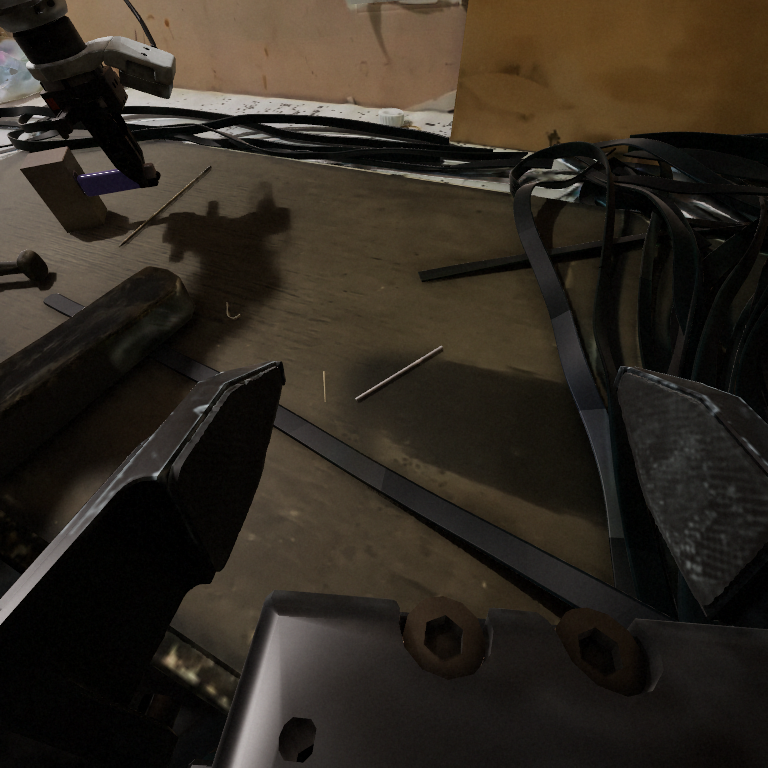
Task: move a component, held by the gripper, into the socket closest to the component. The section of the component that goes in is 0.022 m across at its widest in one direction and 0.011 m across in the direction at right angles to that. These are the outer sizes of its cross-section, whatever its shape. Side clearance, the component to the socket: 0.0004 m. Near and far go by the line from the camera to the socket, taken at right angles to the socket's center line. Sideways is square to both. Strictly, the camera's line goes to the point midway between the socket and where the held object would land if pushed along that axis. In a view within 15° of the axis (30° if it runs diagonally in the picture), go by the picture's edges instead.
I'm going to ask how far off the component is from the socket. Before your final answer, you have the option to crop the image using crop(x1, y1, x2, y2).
crop(30, 140, 130, 240)
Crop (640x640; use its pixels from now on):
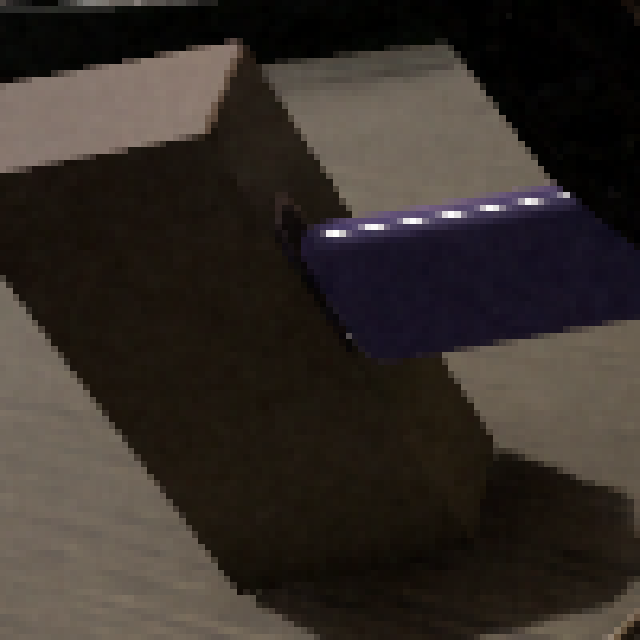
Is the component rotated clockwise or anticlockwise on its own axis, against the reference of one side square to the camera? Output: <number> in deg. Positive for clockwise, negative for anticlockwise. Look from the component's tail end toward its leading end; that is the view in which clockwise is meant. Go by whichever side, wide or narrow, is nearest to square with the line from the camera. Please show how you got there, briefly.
Across its leading end, its midline runs from (295, 237) to (370, 355)
Square to the camera, that would run from (302, 233) to (364, 360)
So it's rolled about 18° anticlockwise
Answer: -18
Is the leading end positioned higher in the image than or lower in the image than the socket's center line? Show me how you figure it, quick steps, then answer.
Leading end at (333, 297), socket at (325, 276)
Gap along the axis ≈ 1.6 mm
Pushed straight in, it lands at (323, 299)
Its miss has a component of 23.3 px toward the bottom of the picture
Scale that way ≈ 7.05 px/mm
Offset = 23.3 / 7.05 = 3.3 mm
Answer: Lower
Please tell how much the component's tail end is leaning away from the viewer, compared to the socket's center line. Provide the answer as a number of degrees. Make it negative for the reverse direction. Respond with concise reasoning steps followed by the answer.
If it were straight, the component would be seen about 71° from end-on
It's seen about 68° from end-on
Its tail end leans 71 - 68 = 3° toward the viewer, so its leading end points away from the viewer
Answer: -3
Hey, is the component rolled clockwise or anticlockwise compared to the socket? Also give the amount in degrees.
3 degrees clockwise
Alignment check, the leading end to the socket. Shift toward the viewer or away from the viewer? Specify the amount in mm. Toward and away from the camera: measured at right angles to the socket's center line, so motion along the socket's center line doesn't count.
Hard to tell from this view: somewhere between 0.0 mm and 13.0 mm away. A closer look or another angle would help.
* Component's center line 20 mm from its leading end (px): (453, 277)
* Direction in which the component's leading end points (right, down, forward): [-0.97, 0.23, -0.10]
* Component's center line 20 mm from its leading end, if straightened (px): (454, 273)
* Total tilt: 4 degrees
